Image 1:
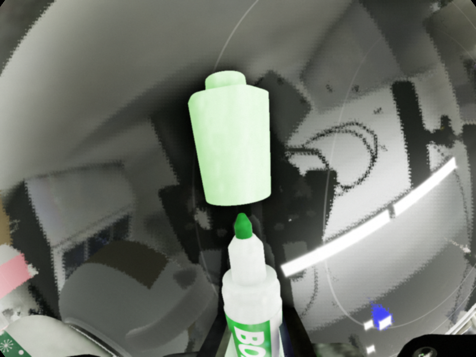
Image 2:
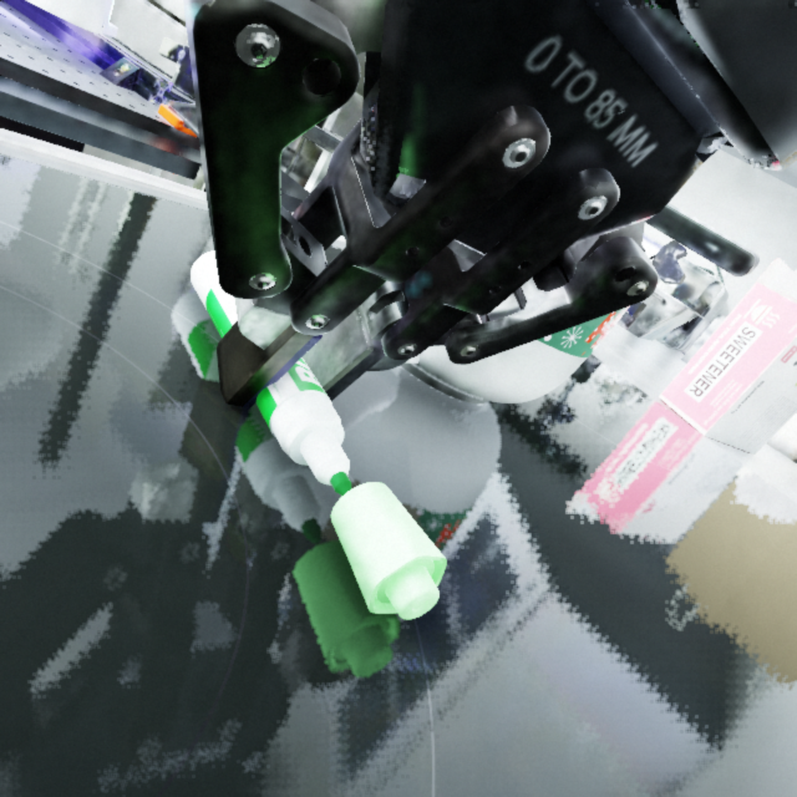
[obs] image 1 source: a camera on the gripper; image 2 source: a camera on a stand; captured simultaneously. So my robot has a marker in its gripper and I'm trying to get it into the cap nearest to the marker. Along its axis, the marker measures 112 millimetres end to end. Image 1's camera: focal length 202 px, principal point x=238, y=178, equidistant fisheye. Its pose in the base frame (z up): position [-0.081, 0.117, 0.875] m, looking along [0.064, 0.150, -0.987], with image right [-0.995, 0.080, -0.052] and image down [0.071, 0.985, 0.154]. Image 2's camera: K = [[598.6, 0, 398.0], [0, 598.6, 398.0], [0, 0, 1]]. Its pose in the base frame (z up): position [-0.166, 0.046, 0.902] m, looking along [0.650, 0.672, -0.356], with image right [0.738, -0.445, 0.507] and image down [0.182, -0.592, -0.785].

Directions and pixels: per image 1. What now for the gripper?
It's lined up and straight, so guide it straight in.
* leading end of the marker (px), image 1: x=241, y=213
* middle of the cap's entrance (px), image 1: x=238, y=196
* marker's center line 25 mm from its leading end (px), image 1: x=251, y=291
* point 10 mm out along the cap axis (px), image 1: x=242, y=234
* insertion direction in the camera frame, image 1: [-0.11, -0.98, -0.15]
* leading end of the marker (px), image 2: x=348, y=495
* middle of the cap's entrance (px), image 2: x=361, y=505
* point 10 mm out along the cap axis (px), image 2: x=343, y=476
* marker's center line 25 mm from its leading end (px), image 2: x=308, y=428
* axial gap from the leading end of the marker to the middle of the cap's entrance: 5 mm
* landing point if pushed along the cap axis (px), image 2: x=357, y=510
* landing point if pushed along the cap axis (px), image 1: x=239, y=194

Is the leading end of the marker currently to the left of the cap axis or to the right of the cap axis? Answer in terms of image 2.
left
